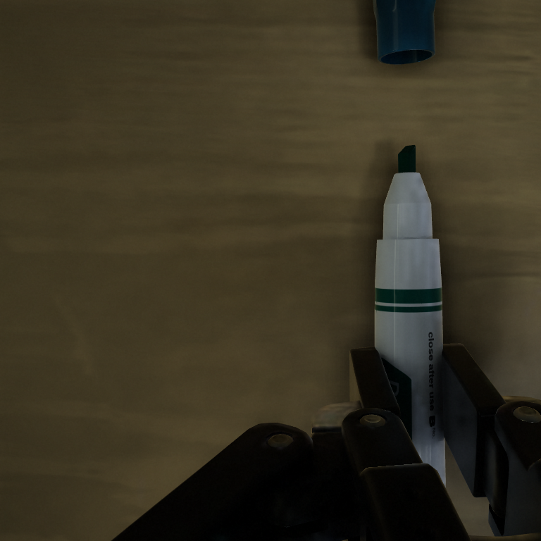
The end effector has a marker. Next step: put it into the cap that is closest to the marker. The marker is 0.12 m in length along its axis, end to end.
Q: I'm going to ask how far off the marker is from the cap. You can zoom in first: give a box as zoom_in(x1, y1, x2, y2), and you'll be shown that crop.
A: zoom_in(270, 20, 510, 260)
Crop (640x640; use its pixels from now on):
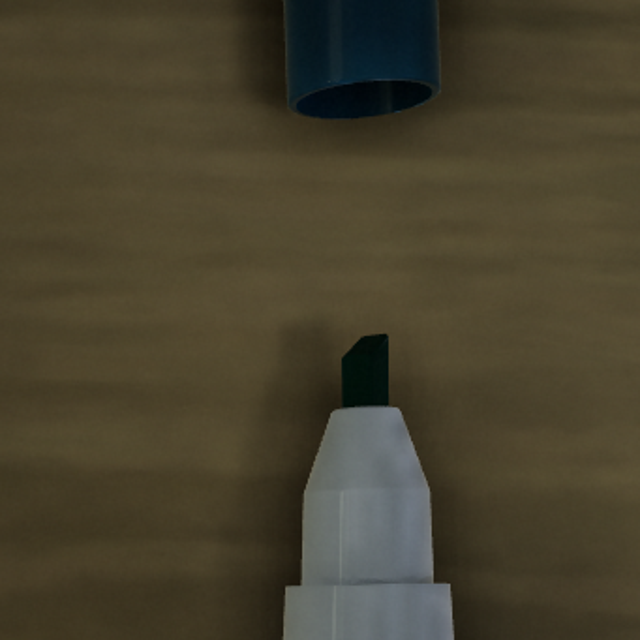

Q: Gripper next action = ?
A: It's lined up and straight, so guide it straight in.
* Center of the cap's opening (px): x=363, y=99
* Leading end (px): x=368, y=333
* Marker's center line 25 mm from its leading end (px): x=370, y=590
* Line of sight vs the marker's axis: 81 deg
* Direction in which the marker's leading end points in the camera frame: [-0.02, -1.00, -0.04]
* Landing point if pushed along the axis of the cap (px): x=360, y=96
